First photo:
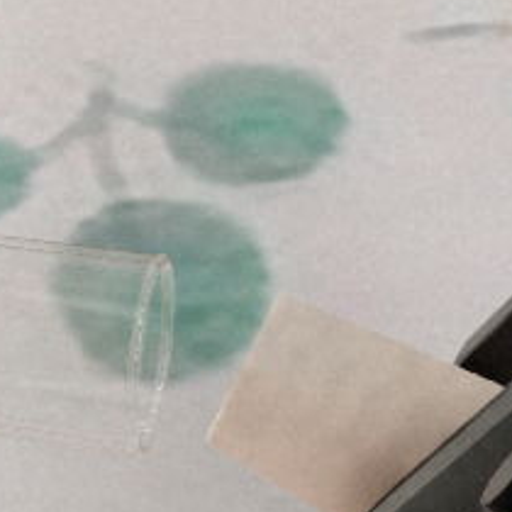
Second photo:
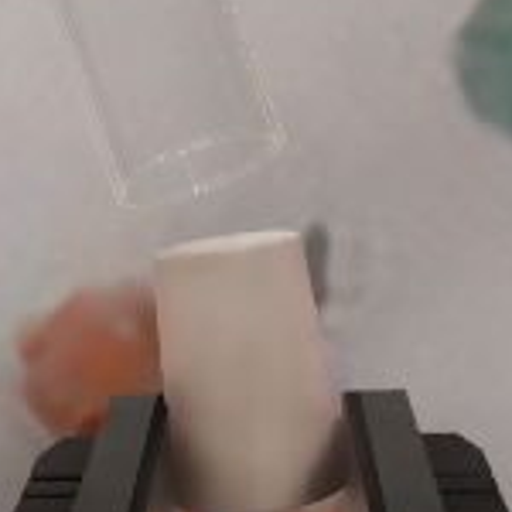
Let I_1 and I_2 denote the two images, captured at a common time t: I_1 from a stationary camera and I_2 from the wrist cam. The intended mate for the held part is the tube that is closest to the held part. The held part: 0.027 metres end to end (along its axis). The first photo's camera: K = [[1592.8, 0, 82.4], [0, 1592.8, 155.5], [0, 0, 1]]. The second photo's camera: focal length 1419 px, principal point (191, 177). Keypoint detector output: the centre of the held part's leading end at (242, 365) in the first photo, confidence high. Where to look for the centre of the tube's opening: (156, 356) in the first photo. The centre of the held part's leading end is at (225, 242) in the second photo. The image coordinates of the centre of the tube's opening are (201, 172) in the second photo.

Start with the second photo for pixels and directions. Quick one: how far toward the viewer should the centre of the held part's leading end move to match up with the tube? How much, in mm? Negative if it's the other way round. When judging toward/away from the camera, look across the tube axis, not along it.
-0.5
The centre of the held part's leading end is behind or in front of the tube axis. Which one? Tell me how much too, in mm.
In front, 0.5 mm
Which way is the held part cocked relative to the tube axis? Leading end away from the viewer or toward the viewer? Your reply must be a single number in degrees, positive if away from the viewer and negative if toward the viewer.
-17.4
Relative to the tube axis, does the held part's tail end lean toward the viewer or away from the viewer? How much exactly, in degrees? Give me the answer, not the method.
Away, 17.4°
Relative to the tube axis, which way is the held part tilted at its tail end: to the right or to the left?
Left
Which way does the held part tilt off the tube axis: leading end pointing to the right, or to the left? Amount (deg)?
Right, 11.2°
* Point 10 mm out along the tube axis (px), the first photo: (260, 370)
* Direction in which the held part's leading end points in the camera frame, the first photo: [-0.88, -0.45, 0.15]
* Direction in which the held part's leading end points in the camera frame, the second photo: [-0.15, -0.99, -0.06]
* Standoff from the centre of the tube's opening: 8.3 mm
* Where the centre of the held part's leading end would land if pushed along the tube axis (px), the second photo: (199, 171)
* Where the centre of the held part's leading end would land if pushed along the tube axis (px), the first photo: (156, 353)
